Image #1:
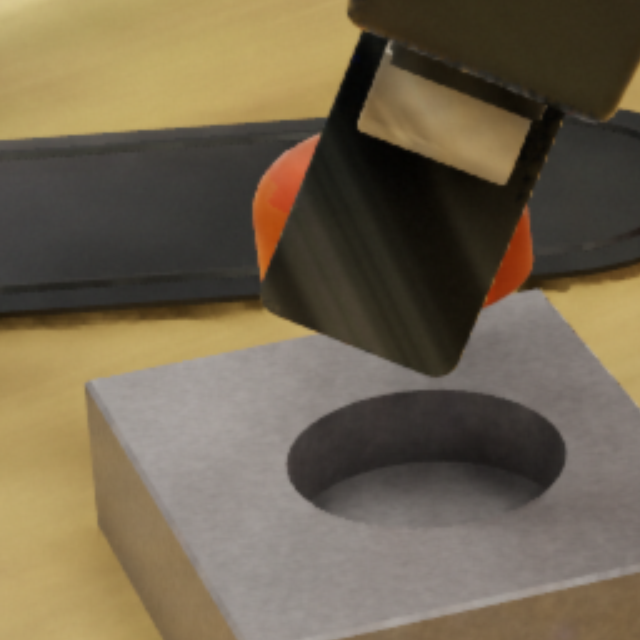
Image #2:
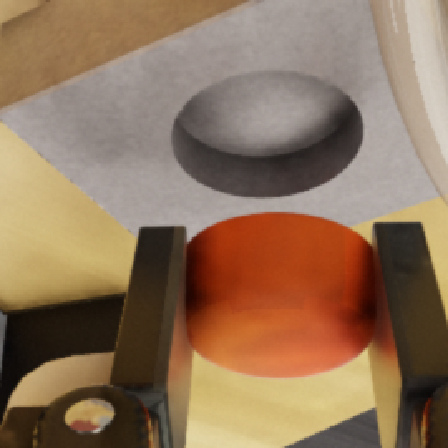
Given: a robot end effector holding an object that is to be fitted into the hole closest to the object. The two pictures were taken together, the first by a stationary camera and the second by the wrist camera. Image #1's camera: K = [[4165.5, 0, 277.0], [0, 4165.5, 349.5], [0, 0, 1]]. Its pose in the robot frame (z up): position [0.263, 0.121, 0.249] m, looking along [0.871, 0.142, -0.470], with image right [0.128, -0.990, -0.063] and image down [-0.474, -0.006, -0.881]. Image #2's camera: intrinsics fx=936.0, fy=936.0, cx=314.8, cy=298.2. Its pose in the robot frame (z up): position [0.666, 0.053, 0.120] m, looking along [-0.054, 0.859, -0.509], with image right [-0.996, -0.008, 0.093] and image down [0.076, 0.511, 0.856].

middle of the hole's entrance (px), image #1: (426, 457)
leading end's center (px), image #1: (398, 280)
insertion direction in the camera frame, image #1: [0.06, 0.88, 0.47]
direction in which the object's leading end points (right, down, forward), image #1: [0.12, 0.92, 0.38]
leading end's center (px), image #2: (280, 261)
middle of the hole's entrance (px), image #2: (268, 139)
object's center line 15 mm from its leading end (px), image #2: (278, 352)
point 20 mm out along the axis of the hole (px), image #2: (277, 241)
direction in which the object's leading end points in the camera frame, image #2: [0.00, -0.89, 0.45]
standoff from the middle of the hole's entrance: 22.3 mm
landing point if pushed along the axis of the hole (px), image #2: (270, 147)
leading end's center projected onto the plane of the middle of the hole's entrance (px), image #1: (408, 457)
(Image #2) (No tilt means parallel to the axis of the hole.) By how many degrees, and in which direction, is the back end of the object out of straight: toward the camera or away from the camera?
4°, away from the camera
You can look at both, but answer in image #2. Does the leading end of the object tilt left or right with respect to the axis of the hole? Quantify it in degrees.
right, 5 degrees
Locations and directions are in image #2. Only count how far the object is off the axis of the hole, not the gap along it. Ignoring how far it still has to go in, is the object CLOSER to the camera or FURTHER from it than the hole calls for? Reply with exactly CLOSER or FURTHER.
FURTHER
